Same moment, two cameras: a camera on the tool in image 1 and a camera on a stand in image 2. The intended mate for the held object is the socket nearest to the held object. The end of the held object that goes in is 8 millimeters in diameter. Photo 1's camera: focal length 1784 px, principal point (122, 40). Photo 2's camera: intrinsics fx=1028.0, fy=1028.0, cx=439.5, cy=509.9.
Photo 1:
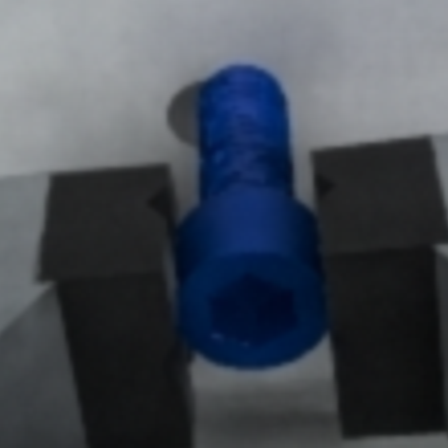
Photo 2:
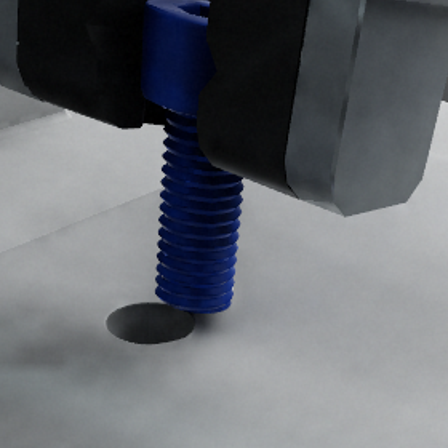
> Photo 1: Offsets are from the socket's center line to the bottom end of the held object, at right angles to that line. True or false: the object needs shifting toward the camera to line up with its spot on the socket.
False
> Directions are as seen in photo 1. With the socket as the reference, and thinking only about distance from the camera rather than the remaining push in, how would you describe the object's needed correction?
Further from the camera
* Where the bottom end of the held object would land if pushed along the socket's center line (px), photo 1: (241, 84)
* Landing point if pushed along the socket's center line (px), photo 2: (194, 318)
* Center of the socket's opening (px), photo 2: (150, 322)
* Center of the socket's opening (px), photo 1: (215, 117)
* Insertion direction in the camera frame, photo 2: [-0.13, 0.78, 0.62]
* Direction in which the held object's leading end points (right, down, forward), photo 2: [-0.20, 0.82, 0.54]
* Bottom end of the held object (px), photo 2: (193, 298)
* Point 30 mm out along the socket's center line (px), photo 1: (219, 370)
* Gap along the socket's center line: 2 mm
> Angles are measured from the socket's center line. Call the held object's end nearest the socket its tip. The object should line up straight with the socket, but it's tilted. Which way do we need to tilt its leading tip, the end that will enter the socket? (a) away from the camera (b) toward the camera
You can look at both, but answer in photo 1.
b
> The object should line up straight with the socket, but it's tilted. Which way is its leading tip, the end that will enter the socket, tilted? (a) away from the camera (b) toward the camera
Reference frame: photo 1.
a
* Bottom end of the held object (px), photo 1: (242, 101)
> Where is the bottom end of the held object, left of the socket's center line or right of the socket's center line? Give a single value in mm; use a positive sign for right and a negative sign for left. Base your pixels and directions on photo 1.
2
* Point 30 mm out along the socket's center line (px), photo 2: (134, 19)
